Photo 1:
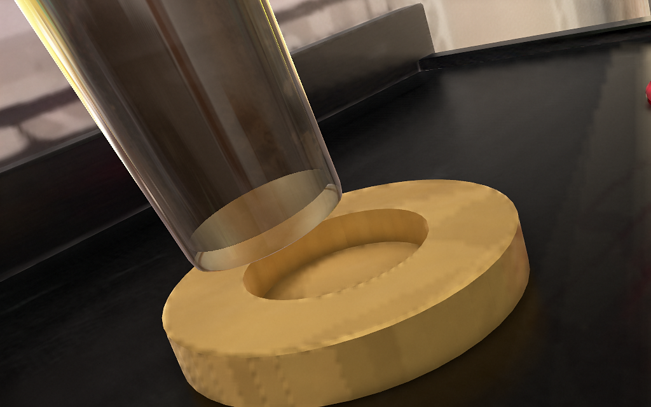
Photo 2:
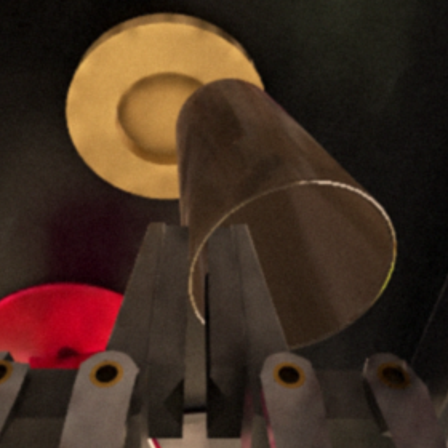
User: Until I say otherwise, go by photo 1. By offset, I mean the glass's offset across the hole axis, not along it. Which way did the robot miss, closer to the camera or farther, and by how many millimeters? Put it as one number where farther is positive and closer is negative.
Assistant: +23.6 mm
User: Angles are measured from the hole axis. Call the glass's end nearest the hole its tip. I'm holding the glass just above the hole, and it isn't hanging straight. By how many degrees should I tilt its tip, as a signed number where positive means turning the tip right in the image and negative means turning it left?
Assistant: -8°
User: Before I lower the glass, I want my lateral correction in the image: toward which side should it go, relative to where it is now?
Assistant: The right.
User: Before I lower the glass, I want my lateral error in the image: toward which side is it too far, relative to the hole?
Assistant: The left.
